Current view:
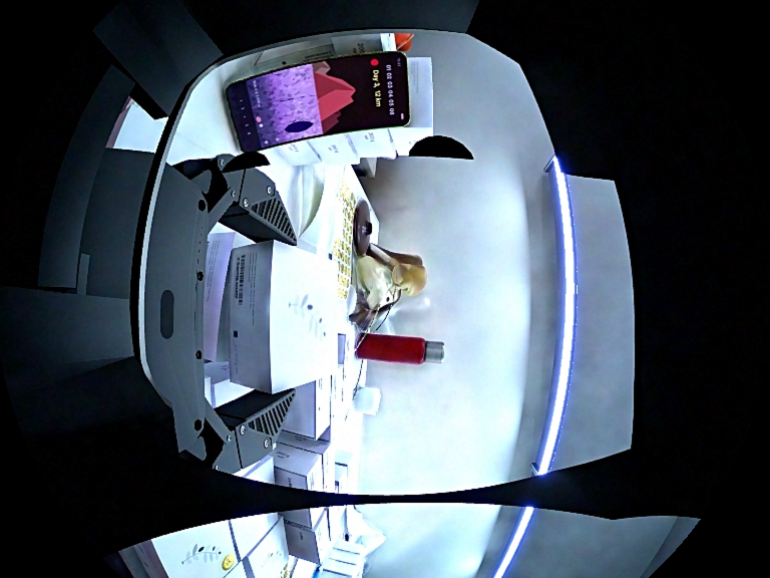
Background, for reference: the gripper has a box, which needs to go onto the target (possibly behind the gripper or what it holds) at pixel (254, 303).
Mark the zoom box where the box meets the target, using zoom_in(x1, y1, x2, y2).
zoom_in(140, 190, 430, 480)
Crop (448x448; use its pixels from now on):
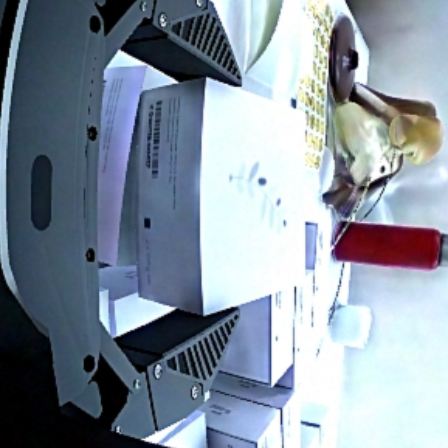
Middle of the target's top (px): (177, 175)
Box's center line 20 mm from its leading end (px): (222, 196)
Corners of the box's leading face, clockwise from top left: (141, 90), (245, 118), (244, 274), (138, 297)
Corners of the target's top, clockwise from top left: (146, 63), (226, 109), (206, 260), (116, 267)
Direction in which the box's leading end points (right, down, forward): [-0.94, 0.04, 0.35]
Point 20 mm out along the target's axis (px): (205, 178)
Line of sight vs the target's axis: 53°
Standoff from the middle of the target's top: 14.5 mm
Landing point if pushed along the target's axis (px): (176, 192)

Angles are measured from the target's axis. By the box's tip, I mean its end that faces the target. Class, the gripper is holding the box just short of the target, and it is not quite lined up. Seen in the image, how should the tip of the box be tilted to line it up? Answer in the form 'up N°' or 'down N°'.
up 4°

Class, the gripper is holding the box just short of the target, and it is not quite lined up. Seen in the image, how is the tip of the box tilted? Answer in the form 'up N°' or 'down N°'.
down 4°

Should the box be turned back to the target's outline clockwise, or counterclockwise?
clockwise

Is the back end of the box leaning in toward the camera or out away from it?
toward

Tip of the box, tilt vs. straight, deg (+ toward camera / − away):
-12°
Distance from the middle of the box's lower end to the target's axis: 10.0 mm
